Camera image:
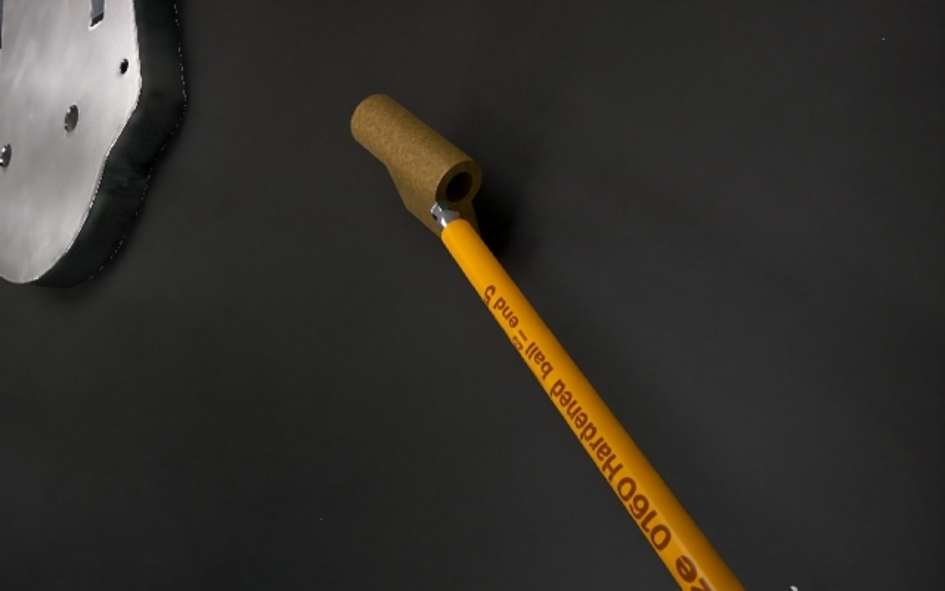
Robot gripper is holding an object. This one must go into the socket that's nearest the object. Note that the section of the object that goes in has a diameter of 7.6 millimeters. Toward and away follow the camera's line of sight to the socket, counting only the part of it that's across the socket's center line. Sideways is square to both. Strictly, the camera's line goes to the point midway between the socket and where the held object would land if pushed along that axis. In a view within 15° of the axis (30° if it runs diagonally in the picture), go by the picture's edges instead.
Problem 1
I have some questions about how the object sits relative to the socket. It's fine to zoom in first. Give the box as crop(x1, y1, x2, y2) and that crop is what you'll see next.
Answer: crop(320, 90, 520, 290)
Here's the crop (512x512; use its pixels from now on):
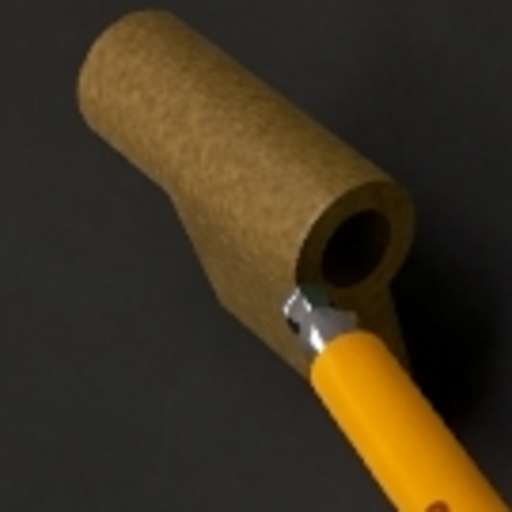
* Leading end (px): [300, 298]
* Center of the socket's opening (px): [356, 249]
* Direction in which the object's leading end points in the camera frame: [-0.42, -0.61, 0.67]
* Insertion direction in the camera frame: [-0.62, -0.56, 0.54]
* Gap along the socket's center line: 3.0 mm
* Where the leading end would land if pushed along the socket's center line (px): [281, 283]

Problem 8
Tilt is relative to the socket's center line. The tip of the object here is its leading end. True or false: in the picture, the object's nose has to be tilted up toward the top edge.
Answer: False

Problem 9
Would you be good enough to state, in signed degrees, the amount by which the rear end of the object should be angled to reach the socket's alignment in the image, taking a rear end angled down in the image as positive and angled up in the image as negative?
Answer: -9°

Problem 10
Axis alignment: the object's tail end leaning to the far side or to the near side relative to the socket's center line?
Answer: Near side

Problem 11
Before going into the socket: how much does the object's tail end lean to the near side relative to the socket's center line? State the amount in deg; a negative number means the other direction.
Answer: 11

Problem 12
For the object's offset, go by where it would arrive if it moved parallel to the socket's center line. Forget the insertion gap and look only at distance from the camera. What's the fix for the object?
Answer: Move it away from the camera.

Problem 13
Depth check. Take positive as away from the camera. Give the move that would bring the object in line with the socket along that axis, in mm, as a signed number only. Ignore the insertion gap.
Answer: +5.6
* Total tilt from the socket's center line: 14 deg
